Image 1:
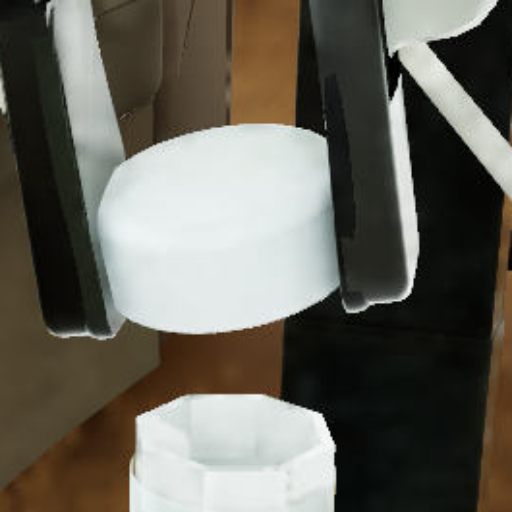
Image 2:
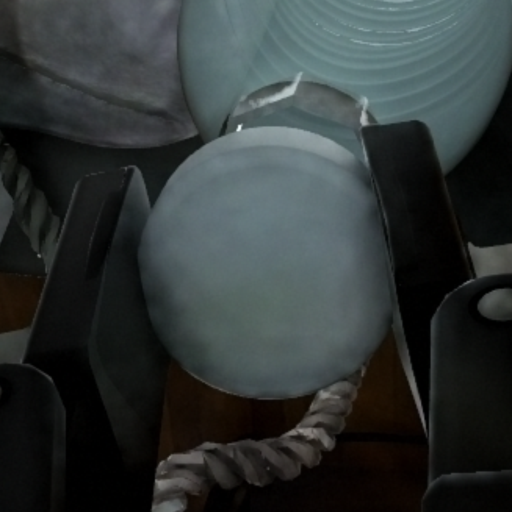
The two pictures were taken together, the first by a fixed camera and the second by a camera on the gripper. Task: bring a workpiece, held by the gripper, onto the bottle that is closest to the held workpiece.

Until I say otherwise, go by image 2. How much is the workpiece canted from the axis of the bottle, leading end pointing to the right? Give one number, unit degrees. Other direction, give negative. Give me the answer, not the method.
-3

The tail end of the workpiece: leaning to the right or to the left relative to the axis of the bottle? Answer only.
Right

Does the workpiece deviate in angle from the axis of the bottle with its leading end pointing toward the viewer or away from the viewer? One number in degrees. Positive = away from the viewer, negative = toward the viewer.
14

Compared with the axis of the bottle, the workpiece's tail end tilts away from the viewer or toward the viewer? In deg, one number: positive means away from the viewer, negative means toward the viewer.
-14

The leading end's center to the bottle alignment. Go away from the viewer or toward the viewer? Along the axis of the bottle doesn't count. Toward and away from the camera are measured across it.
Away

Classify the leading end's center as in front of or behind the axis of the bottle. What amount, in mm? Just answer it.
1.6 mm in front
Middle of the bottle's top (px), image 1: (233, 430)
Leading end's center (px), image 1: (232, 268)
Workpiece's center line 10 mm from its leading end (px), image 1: (217, 191)
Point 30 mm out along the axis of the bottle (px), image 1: (240, 191)
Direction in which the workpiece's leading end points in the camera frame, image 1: [0.22, 0.83, 0.51]
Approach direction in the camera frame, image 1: [0.02, 0.92, 0.38]
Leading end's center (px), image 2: (273, 246)
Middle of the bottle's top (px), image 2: (298, 178)
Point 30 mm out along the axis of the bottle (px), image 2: (259, 298)
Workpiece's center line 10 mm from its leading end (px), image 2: (270, 274)
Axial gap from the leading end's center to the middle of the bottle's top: 21.2 mm
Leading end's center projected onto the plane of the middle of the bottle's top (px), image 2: (299, 167)
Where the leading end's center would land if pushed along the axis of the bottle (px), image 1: (227, 435)

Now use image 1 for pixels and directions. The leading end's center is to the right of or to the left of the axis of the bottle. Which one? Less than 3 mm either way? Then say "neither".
neither

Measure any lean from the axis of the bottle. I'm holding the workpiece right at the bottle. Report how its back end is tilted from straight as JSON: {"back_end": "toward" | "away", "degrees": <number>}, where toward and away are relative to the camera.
{"back_end": "toward", "degrees": 10}

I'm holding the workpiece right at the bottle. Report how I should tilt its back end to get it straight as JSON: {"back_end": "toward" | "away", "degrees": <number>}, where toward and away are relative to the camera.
{"back_end": "away", "degrees": 10}

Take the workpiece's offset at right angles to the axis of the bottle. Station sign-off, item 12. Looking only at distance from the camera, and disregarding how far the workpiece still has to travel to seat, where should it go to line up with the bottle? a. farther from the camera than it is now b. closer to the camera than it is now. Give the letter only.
a
